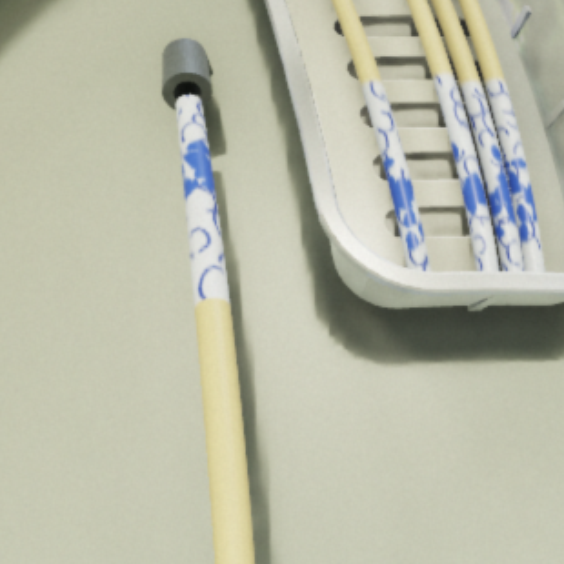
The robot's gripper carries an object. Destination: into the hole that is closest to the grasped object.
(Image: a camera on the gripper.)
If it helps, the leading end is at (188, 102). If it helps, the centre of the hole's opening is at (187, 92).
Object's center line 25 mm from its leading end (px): (195, 154)
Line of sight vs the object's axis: 33 degrees
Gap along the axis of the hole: 9 mm
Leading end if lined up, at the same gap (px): (188, 103)
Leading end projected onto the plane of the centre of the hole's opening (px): (187, 91)
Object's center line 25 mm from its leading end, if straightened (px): (191, 142)

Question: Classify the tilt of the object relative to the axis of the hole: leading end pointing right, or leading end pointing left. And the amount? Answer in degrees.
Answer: 1 degree left

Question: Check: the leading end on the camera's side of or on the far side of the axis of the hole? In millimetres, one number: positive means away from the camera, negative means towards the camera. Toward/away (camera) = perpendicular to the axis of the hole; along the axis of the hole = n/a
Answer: 0

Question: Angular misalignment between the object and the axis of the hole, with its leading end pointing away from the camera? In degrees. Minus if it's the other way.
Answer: -9
